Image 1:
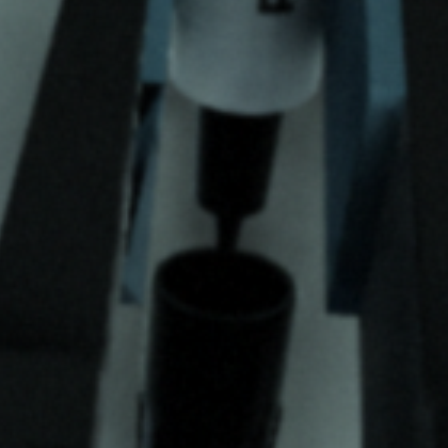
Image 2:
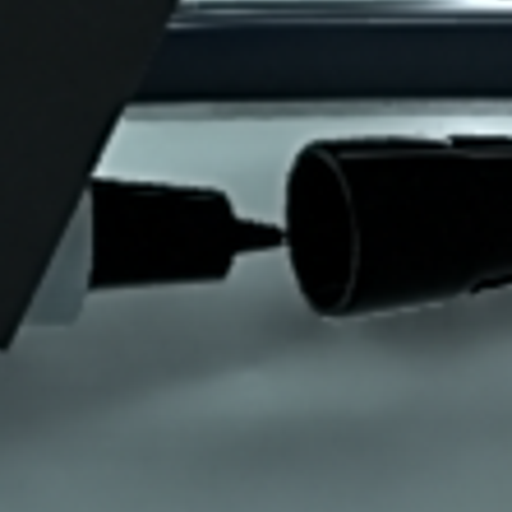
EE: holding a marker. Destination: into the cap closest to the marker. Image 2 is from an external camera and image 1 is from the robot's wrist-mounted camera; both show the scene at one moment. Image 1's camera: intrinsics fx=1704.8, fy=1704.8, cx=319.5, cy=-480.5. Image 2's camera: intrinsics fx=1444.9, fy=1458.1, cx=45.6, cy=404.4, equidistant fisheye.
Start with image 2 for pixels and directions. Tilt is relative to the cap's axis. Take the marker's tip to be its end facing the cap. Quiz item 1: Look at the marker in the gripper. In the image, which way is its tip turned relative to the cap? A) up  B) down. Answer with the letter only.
B
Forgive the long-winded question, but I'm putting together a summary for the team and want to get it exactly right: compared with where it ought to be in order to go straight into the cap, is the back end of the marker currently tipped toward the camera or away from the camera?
Toward
